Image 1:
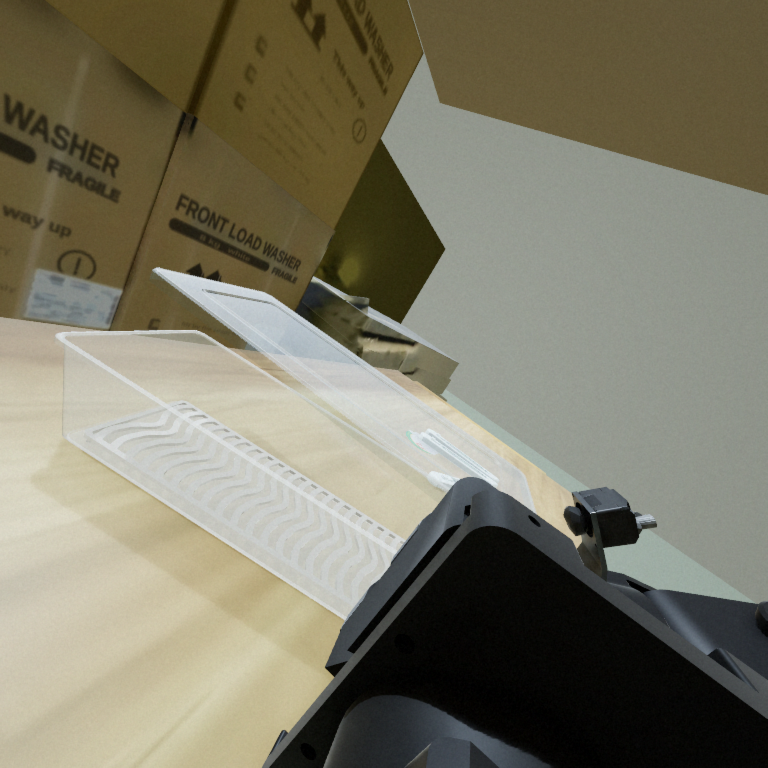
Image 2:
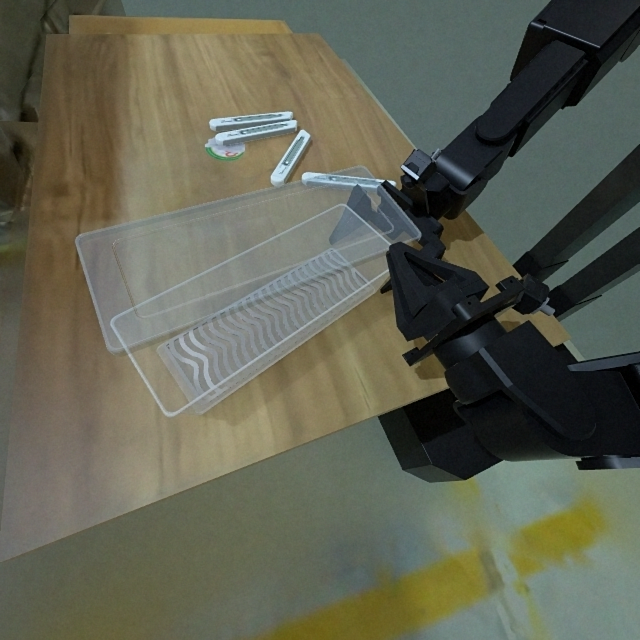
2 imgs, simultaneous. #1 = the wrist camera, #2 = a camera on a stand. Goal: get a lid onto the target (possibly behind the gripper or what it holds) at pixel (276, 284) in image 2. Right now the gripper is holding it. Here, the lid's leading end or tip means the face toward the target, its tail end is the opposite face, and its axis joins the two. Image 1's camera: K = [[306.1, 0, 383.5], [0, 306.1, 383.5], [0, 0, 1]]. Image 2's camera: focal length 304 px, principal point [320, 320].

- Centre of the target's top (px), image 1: [311, 437]
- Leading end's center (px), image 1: [352, 390]
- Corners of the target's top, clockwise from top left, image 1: [46, 330], [198, 329], [473, 502], [505, 623]
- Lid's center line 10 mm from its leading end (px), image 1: [359, 379]
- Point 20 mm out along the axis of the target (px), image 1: [324, 414]
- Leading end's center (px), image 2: [268, 242]
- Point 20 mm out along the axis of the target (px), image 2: [276, 272]
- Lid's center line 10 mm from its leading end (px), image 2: [268, 234]
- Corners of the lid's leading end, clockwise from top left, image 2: [77, 242], [361, 170], [421, 241], [113, 360]
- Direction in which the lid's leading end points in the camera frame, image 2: [-0.15, 0.46, 0.88]
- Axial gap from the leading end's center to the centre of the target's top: 38.2 mm
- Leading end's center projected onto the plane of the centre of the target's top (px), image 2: [269, 268]
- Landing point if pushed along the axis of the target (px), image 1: [328, 432]

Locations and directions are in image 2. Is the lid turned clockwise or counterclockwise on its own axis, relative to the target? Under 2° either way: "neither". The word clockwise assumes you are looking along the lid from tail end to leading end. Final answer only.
Clockwise

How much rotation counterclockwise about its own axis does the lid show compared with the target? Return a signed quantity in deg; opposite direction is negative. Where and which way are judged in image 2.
-10

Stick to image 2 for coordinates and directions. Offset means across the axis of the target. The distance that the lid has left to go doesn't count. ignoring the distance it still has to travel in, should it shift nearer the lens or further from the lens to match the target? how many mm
nearer the lens, 20.9 mm

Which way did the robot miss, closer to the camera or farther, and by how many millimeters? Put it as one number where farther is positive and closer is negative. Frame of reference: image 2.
+20.9 mm

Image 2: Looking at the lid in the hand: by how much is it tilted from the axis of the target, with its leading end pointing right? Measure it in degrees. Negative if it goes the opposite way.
-2

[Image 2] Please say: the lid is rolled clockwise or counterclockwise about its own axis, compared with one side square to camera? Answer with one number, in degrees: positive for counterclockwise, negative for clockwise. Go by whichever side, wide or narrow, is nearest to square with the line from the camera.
25

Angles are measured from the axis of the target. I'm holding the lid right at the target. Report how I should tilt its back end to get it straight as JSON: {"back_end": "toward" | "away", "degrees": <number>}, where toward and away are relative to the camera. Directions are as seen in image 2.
{"back_end": "away", "degrees": 2}

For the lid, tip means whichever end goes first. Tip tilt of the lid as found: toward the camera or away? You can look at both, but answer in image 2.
As found, the tip is tilted 2° away from the camera.
